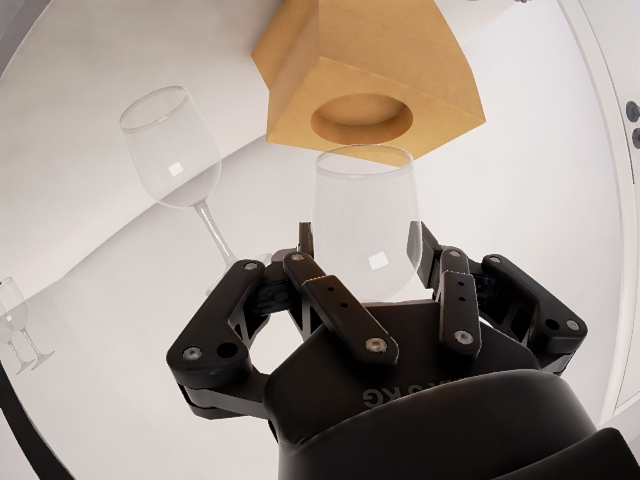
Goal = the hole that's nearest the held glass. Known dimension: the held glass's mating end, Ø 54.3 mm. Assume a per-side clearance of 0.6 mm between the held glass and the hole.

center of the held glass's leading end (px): [363, 161]
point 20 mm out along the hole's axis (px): [364, 156]
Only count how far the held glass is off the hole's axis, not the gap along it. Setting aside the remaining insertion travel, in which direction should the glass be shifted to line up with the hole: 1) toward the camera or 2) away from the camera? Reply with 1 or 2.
1
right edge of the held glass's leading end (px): [412, 160]
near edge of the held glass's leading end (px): [362, 143]
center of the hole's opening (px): [362, 123]
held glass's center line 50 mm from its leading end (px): [366, 255]
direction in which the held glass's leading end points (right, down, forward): [-0.01, -1.00, 0.06]
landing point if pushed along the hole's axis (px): [361, 128]
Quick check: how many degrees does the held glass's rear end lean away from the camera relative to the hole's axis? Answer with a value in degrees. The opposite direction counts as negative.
6
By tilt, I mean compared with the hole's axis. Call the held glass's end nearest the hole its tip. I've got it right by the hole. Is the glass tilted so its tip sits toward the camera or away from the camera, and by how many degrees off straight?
Tip toward the camera, 6°
